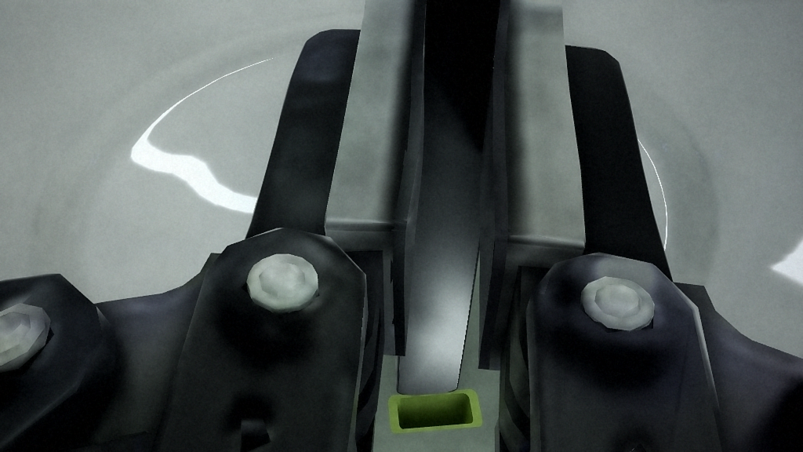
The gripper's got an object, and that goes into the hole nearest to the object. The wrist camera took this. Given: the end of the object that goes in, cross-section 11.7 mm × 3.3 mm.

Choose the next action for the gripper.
Tilt the object's back end 4° toward the viewer, pivoting on its leading end. Shift the object 0.002 m to the right and 0.009 m away from the viewer. Then guide it straight in.
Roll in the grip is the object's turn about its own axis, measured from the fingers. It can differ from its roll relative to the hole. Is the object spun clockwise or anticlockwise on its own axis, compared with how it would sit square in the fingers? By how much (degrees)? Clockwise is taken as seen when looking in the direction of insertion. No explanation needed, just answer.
anticlockwise, 10°
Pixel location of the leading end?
[426, 387]
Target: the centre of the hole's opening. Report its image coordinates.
[434, 410]
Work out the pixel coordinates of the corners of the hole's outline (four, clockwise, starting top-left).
[396, 398], [468, 392], [473, 423], [399, 429]
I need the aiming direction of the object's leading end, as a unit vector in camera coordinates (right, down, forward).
[-0.03, 0.76, 0.65]
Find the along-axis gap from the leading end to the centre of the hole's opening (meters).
0.024 m
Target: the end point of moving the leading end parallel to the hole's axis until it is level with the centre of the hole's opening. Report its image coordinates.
[422, 450]
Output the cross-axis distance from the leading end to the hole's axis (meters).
0.010 m
